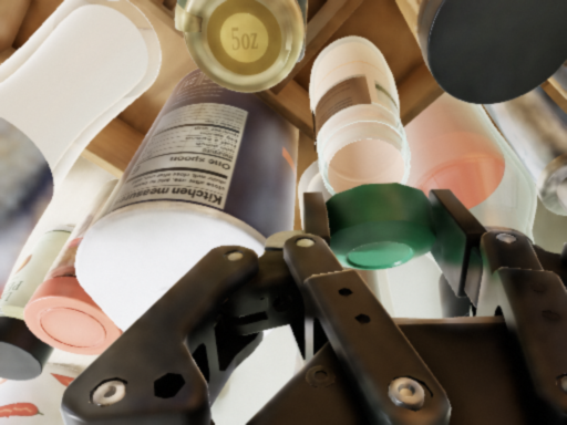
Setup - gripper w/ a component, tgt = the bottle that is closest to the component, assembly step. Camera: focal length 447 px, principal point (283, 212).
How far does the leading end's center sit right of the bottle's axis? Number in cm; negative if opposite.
0.0
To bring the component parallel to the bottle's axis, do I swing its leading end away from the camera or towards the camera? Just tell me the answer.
away
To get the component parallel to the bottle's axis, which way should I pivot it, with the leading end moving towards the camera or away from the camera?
away
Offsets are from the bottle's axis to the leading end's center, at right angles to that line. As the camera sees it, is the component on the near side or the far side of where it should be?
the far side
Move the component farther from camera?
No
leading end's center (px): (373, 212)
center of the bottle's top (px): (365, 173)
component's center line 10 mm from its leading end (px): (376, 237)
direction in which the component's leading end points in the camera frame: [-0.02, -0.87, 0.49]
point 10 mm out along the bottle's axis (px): (368, 188)
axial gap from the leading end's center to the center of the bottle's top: 2.1 cm
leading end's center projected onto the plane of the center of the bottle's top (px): (367, 179)
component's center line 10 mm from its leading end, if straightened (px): (376, 230)
